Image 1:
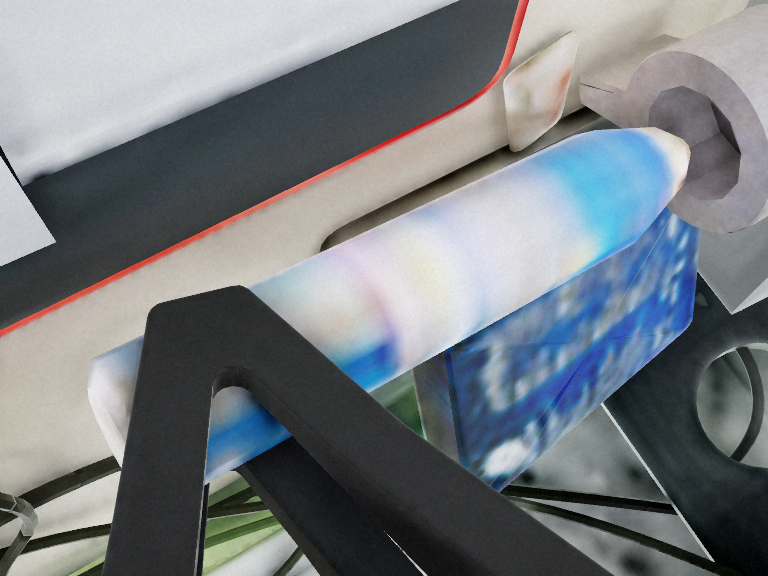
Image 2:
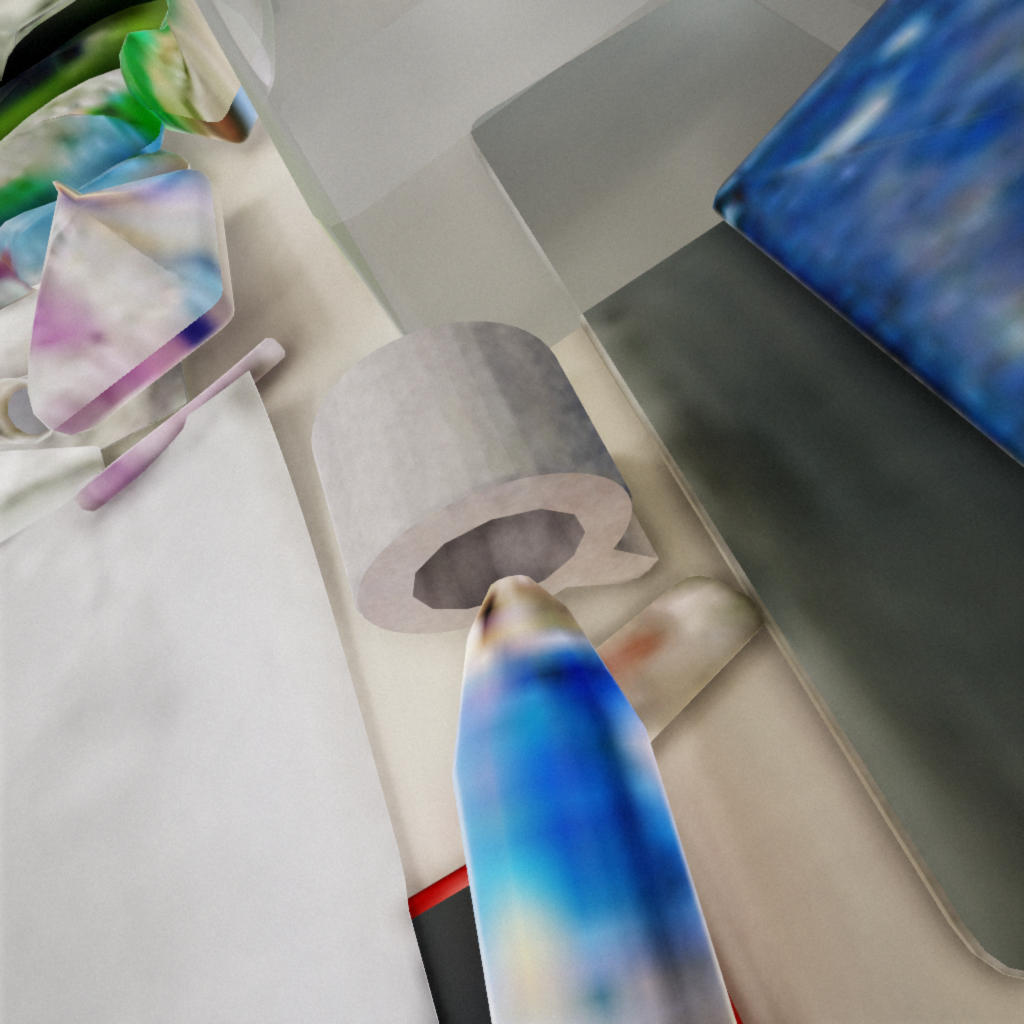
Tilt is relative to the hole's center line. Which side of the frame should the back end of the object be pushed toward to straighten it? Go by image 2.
Right
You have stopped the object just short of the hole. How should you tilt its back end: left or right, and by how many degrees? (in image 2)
Right, 8.3°
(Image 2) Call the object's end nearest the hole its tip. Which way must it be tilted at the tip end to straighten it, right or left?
left
